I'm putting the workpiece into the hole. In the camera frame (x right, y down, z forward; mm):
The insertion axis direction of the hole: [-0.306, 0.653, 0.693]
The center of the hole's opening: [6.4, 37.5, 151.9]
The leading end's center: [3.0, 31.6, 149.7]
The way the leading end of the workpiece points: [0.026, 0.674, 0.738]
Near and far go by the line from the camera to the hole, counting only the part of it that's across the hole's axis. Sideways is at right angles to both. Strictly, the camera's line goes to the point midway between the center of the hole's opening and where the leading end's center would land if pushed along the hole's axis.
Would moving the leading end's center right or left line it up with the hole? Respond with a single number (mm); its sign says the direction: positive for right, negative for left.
5.6
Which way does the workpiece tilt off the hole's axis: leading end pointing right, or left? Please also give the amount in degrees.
right, 16.2°
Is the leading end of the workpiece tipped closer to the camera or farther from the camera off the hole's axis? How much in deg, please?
farther, 10.8°
